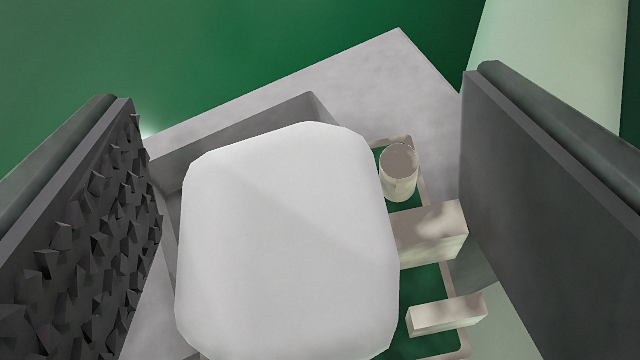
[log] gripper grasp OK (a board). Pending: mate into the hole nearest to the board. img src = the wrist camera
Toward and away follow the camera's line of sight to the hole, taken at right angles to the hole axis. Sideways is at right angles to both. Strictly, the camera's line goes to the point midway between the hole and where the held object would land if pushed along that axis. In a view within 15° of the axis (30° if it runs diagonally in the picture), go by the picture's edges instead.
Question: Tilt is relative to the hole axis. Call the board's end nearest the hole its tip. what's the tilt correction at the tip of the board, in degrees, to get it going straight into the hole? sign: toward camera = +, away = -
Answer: +17.4°
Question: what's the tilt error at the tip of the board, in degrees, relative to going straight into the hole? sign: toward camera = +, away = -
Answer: -17.4°
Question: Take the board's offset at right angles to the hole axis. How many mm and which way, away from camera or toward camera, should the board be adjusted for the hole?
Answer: 29 mm away from the camera.
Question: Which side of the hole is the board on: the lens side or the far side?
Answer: the lens side
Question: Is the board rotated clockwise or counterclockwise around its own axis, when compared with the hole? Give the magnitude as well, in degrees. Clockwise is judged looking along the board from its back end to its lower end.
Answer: clockwise, 14.0 degrees
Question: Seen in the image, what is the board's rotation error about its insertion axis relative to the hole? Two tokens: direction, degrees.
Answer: clockwise 14.0
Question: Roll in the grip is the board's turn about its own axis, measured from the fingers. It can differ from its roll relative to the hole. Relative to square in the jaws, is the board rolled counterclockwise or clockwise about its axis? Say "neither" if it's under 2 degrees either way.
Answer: counterclockwise
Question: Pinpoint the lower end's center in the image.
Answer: [320, 263]
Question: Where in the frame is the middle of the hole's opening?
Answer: [256, 185]
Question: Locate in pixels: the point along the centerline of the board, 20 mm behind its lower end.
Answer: [306, 230]
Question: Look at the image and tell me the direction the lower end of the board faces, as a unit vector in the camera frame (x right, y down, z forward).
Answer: [0.10, 0.36, 0.93]
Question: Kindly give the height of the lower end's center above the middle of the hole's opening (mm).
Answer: 8 mm
